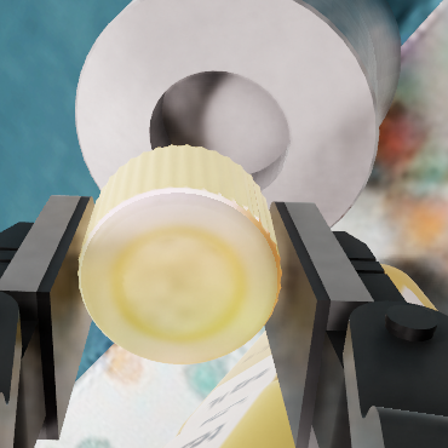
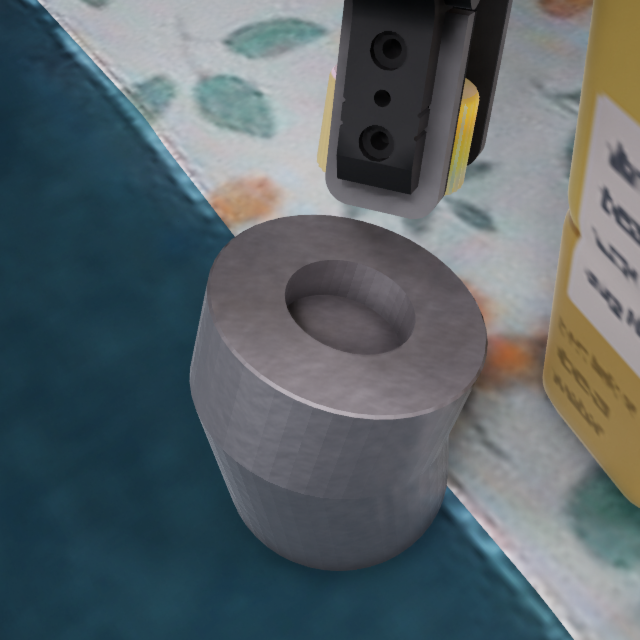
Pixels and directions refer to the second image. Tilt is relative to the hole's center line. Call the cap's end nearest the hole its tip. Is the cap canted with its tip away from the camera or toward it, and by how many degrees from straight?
Tip toward the camera, 13°
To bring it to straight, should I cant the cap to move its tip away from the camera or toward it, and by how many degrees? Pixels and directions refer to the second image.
Tip away from the camera, 13°
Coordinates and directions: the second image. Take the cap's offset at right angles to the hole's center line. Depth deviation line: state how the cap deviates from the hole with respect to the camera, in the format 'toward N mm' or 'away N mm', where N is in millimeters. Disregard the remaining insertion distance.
away 0.6 mm
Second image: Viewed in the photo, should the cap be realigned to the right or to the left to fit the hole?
Right
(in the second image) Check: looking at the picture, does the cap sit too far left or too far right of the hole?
Too far left
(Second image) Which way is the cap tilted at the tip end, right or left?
Right
